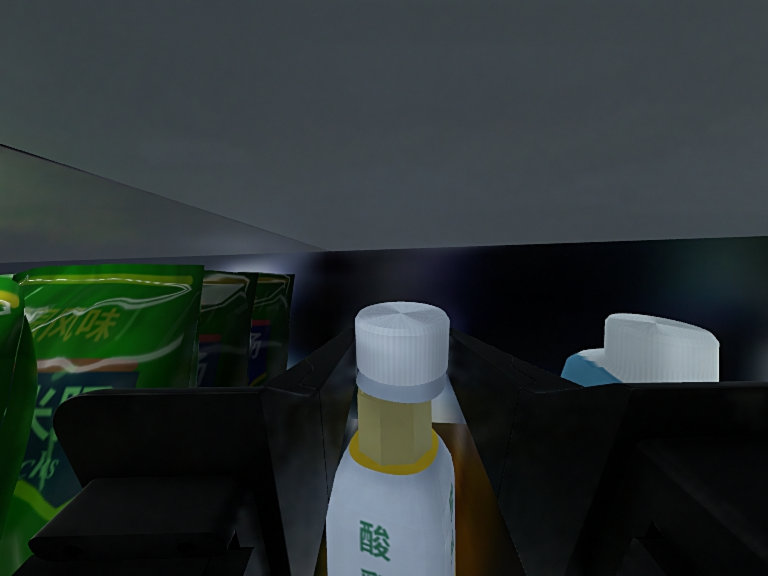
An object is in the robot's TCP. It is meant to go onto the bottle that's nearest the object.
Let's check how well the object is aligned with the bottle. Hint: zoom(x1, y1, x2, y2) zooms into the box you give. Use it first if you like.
zoom(310, 280, 500, 470)
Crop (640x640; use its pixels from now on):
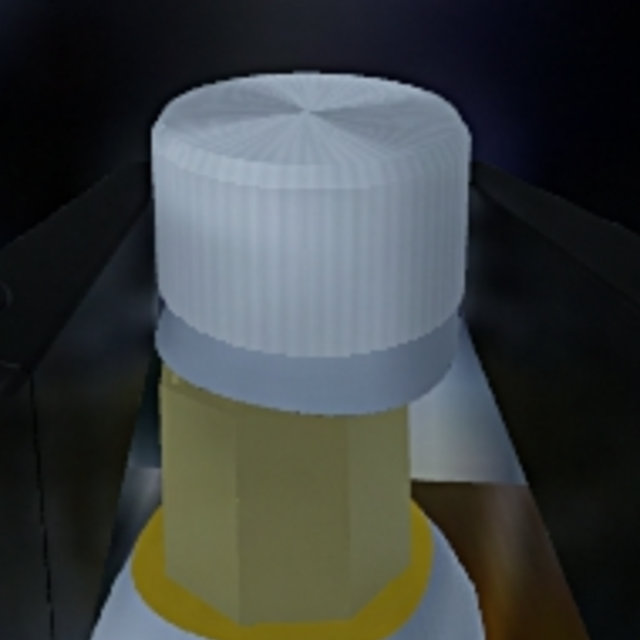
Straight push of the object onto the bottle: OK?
No. Swing the object's tail end 10 deg further from the camera, pivoting on its lower end. Shift the object 3.5 mm to the left. Then guide it straight on.
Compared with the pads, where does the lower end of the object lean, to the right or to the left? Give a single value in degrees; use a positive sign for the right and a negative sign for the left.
+1
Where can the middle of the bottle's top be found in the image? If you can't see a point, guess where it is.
[281, 357]
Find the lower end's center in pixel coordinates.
[309, 316]
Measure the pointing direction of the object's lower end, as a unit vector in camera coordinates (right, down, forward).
[0.02, 0.98, 0.21]
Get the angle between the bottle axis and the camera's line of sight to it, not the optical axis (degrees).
66 deg
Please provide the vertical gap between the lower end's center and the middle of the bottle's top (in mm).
5.2 mm
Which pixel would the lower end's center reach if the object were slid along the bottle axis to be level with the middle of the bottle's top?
[309, 358]
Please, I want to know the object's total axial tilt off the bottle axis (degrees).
10 deg
